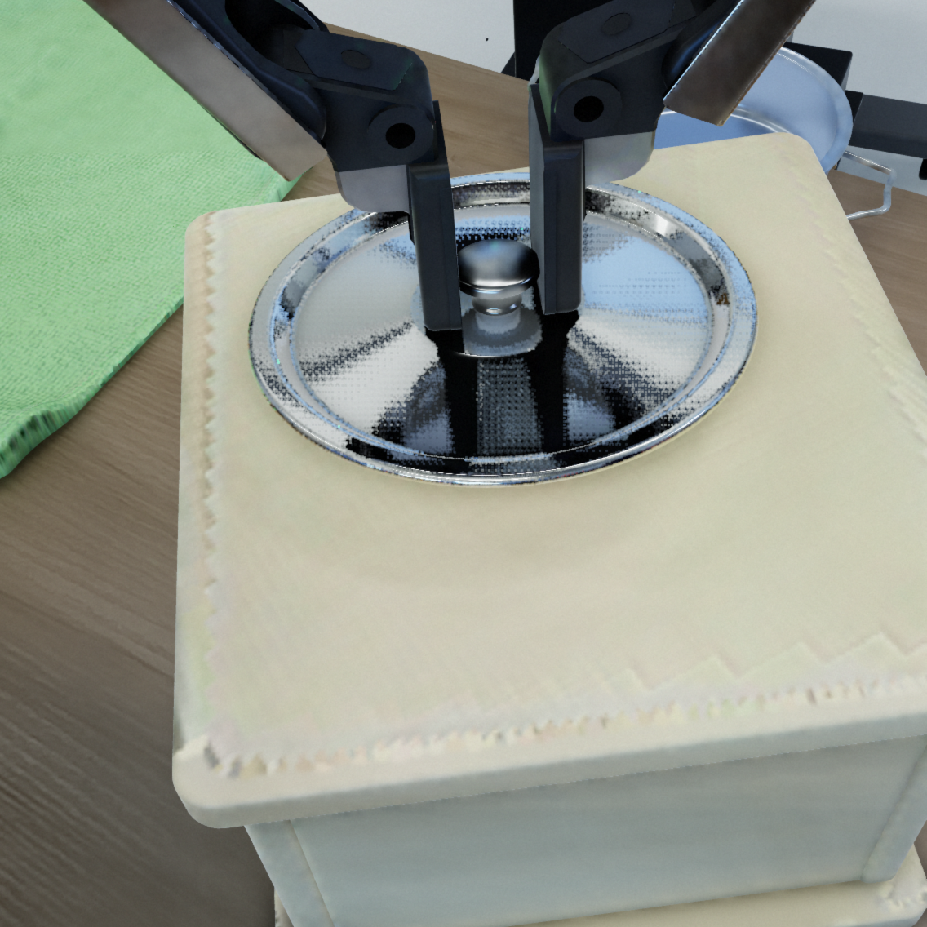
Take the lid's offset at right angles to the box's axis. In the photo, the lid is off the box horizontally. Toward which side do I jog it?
The right side
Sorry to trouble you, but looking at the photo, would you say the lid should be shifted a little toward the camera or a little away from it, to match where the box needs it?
toward
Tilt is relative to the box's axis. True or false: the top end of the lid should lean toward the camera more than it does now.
True
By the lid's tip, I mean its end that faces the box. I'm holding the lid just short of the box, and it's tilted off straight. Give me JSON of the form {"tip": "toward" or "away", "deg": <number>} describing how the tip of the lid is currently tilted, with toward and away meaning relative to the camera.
{"tip": "toward", "deg": 7.9}
